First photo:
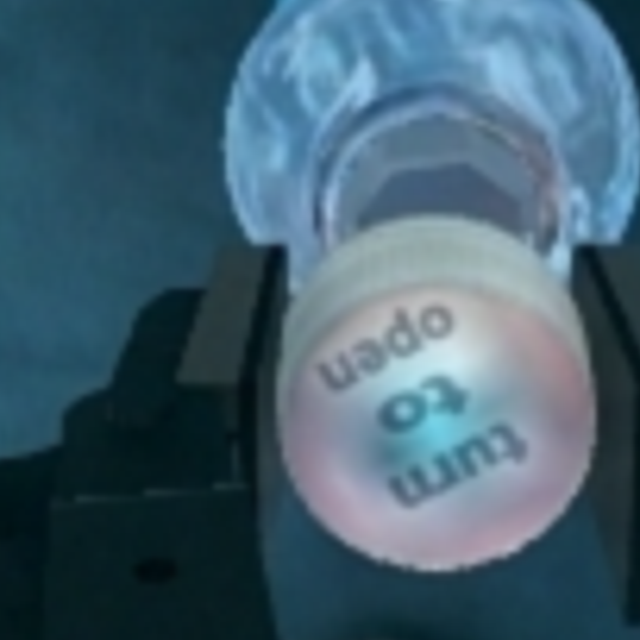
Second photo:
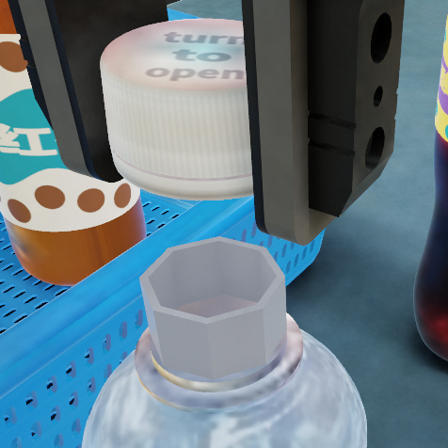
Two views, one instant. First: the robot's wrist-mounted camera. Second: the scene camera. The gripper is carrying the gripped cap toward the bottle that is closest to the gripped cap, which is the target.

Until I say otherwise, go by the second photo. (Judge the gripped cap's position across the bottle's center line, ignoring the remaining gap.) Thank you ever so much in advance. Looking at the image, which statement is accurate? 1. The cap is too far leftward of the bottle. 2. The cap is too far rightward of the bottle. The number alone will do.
2
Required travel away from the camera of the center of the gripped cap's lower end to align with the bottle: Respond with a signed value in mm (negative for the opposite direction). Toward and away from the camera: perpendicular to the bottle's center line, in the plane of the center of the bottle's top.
-0.7
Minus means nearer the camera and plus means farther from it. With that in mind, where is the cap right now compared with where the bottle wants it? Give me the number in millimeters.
+0.7 mm
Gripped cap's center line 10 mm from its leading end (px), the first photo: (435, 399)
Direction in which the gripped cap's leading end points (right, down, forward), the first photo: [0.00, -0.23, 0.97]
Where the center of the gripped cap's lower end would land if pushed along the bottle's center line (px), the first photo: (427, 270)
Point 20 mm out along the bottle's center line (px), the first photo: (446, 318)
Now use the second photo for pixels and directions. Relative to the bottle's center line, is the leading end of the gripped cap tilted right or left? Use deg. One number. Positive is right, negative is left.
1
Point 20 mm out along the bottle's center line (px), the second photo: (202, 181)
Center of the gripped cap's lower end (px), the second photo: (216, 150)
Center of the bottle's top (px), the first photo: (441, 252)
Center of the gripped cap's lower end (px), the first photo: (431, 358)
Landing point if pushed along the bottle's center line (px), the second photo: (227, 273)
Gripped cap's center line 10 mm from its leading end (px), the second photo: (209, 92)
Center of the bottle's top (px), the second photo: (213, 276)
